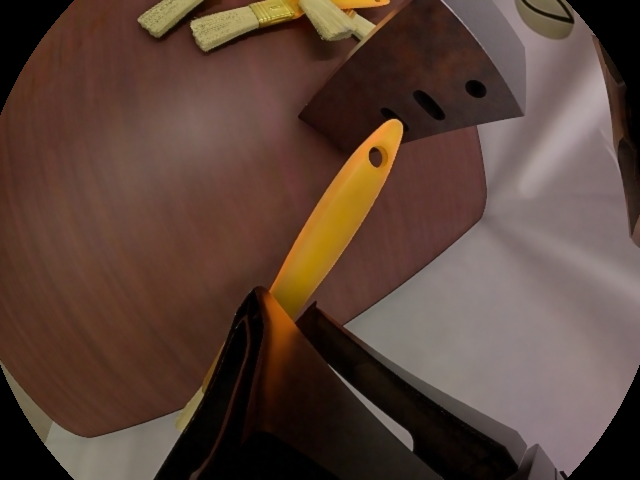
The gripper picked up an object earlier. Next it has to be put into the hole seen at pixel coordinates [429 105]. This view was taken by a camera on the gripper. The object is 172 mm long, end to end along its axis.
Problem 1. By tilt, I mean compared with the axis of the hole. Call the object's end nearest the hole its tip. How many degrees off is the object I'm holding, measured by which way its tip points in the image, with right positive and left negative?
4°

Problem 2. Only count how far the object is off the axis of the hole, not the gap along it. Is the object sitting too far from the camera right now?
No

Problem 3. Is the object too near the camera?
Yes

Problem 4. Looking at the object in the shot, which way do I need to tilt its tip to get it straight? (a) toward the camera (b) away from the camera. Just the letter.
b

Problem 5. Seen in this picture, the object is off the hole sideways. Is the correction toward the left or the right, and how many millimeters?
Toward the right, 8.0 mm

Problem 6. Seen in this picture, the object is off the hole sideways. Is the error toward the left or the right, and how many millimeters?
Toward the left, 8.0 mm

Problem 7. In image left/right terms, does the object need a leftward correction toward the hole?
No
